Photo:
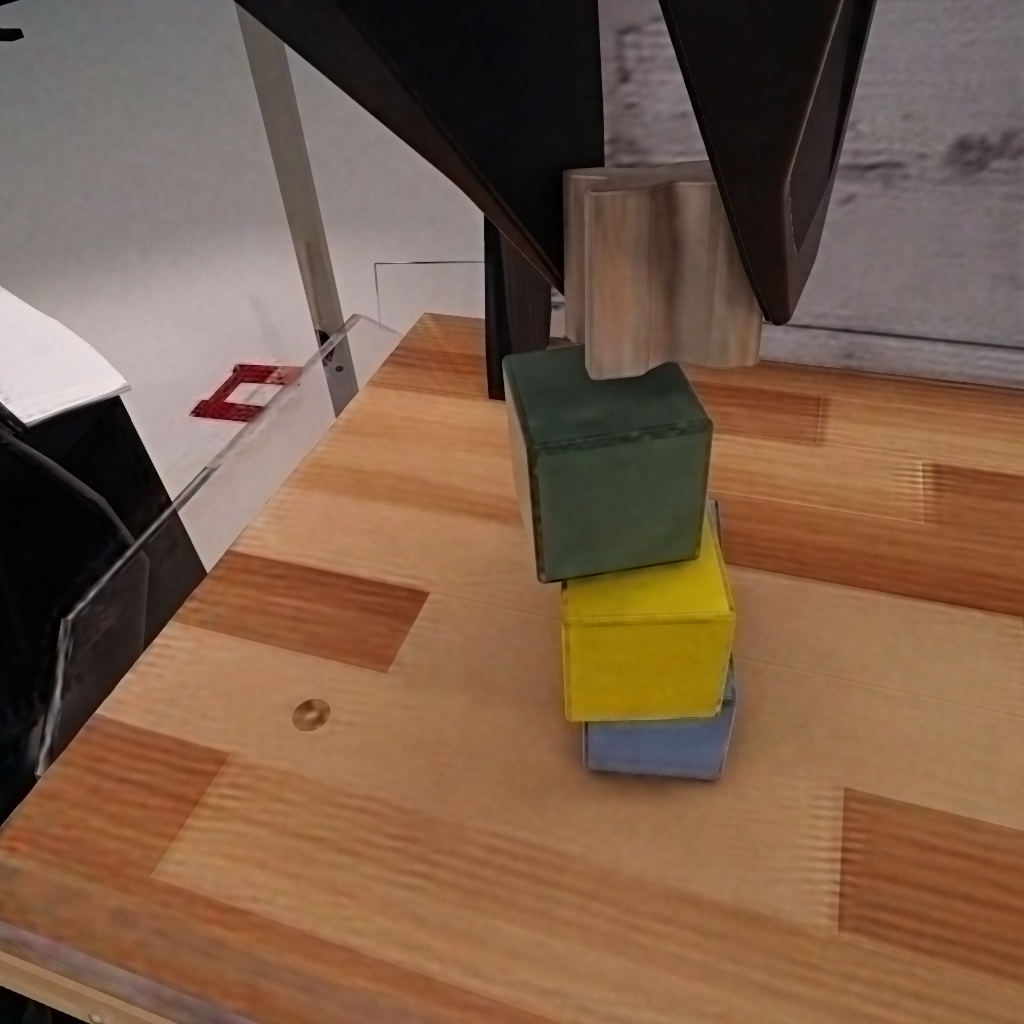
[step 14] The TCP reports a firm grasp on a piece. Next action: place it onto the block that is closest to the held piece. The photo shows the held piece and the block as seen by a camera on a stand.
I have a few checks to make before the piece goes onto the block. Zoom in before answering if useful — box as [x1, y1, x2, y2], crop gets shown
[470, 90, 990, 610]
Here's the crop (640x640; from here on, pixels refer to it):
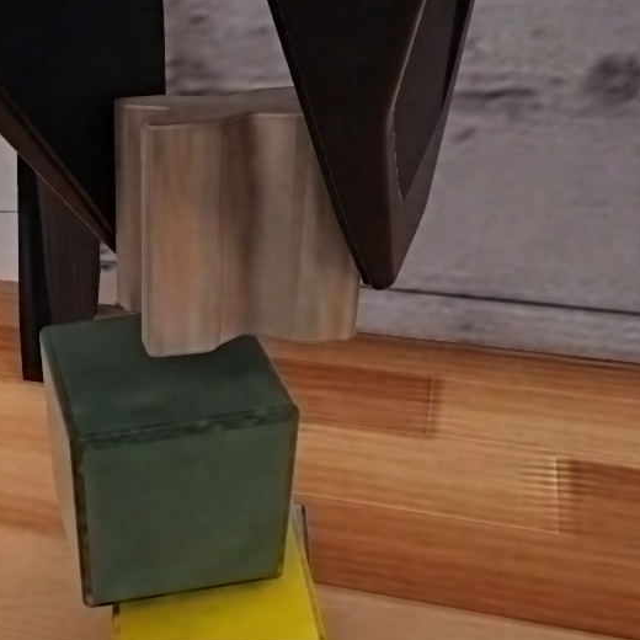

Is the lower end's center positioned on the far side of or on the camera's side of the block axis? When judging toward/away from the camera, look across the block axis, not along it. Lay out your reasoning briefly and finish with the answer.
Lower end at (228, 318), block at (161, 363)
Gap along the axis ≈ 8.1 mm
Pushed straight on, it lands at (225, 372)
Its miss has a component of 9.1 px towards the camera
Scale that way ≈ 4.24 px/mm
Offset = 9.1 / 4.24 = 2.1 mm
Final answer: Camera's side

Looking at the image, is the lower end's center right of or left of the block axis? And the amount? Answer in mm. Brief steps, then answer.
Lower end at (228, 318), block at (161, 363)
Gap along the axis ≈ 8.1 mm
Pushed straight on, it lands at (225, 372)
Its miss has a component of 64.2 px right
Scale that way ≈ 7.68 px/mm
Offset = 64.2 / 7.68 = 8.4 mm
Final answer: 8.4 mm right

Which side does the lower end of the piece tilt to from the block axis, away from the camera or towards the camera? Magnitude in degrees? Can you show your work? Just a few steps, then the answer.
If it were straight, the piece would be seen about 59° from end-on
It's seen about 72° from end-on
Its tail end leans 72 - 59 = 13° away from the camera, so its lower end points towards the camera
Final answer: 13° towards

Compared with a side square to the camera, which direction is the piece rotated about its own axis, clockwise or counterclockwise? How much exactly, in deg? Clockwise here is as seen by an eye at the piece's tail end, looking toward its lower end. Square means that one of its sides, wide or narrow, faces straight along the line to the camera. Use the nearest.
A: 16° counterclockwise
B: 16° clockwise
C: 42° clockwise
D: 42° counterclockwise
A
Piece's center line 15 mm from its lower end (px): (233, 194)
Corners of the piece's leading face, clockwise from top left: (113, 298), (294, 283), (362, 340), (149, 359)
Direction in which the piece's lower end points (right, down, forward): [0.05, 0.87, 0.49]
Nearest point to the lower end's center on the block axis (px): (162, 309)
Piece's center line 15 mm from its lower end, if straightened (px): (235, 203)
